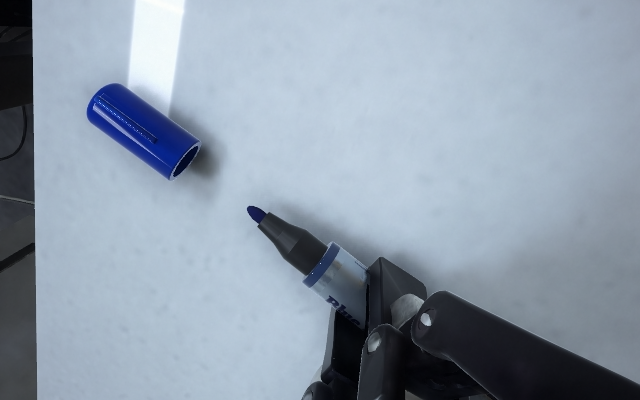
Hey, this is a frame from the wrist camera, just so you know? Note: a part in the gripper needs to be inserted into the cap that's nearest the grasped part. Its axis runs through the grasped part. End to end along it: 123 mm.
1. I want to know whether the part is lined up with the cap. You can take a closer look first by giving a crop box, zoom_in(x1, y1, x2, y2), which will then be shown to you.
zoom_in(80, 100, 310, 330)
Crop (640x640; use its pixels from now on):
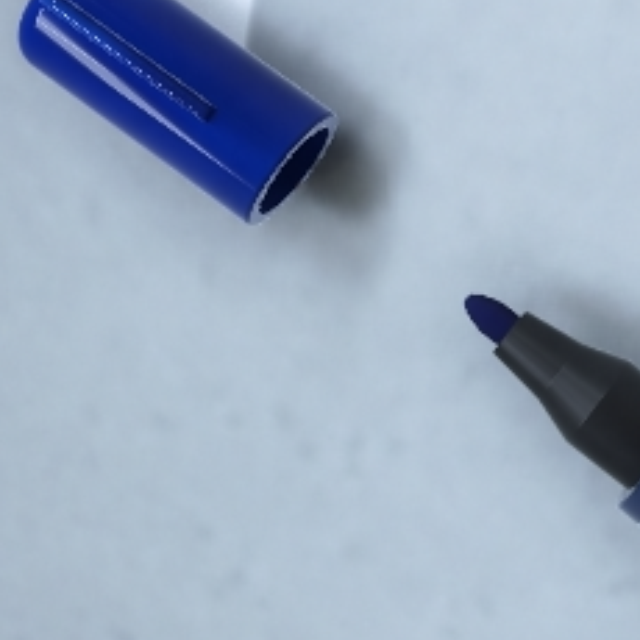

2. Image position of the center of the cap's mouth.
(294,170)

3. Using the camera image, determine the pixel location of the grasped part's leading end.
(465,297)

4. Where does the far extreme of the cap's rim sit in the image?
(303,177)

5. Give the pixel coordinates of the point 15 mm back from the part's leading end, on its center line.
(560,371)

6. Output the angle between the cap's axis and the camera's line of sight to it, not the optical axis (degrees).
78

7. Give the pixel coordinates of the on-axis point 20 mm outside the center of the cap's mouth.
(423,265)

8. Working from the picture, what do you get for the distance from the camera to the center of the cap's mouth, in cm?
15.3 cm

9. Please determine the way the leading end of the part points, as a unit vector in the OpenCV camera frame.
[-0.78, -0.62, -0.03]

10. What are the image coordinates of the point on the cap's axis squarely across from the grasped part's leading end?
(467,296)

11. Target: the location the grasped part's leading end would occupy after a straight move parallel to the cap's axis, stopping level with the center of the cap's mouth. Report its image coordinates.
(288,167)

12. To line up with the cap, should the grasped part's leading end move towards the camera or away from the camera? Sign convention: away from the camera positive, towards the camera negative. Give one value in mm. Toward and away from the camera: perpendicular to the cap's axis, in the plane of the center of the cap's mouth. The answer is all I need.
4

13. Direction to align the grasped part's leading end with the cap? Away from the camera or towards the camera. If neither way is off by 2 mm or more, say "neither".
Away

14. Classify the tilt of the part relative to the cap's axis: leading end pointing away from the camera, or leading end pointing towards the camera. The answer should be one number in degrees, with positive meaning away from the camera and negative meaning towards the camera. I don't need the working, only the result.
4

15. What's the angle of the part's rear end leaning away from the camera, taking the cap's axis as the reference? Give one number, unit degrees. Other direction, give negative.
-4

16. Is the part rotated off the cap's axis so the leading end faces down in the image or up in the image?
Up

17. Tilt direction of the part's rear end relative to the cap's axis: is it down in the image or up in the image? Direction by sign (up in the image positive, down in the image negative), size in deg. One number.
-2

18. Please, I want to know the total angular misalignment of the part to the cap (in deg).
4
